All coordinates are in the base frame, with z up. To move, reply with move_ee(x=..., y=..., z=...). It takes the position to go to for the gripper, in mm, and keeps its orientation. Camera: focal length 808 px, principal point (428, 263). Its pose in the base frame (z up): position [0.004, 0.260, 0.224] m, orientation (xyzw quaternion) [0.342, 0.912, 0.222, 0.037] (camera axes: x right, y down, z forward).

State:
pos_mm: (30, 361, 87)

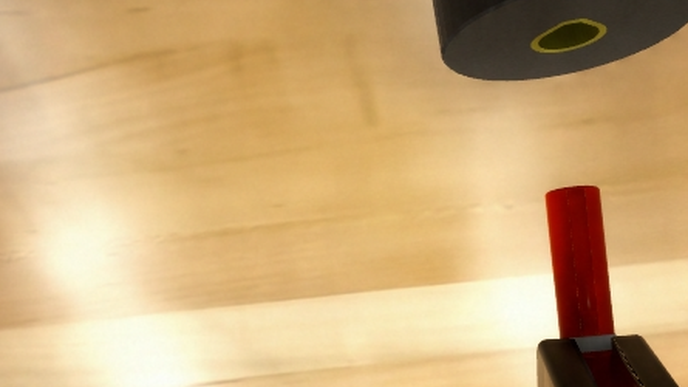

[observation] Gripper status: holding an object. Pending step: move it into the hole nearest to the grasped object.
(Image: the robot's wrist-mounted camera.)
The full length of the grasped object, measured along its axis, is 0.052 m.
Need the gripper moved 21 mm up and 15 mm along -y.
move_ee(x=30, y=346, z=108)
